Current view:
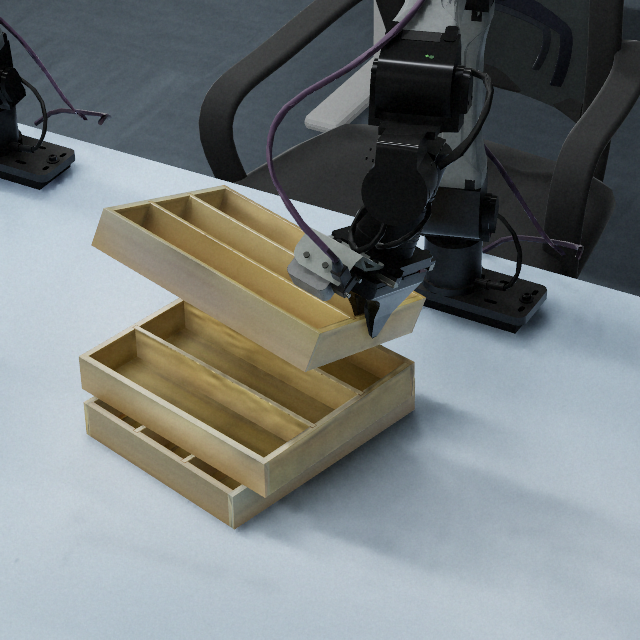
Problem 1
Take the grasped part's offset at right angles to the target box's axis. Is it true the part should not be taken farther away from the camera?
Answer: Yes
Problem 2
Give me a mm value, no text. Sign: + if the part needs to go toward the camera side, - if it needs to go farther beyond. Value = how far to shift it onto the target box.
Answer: 20.0
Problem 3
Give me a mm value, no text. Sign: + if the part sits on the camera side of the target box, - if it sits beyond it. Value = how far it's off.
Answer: -20.0
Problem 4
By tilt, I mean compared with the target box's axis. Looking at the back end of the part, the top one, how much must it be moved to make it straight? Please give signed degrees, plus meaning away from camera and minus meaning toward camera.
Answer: -11°
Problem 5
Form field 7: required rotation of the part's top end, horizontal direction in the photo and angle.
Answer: Left, 21°
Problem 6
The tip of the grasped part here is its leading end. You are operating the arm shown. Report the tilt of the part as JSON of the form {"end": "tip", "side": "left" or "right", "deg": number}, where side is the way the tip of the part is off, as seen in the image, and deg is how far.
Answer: {"end": "tip", "side": "left", "deg": 21}
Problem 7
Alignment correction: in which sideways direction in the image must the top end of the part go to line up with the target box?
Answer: Left
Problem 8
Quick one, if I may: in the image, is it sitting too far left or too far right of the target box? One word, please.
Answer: right
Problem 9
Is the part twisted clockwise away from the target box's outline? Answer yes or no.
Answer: No
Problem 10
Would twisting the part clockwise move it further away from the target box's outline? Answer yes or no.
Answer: No
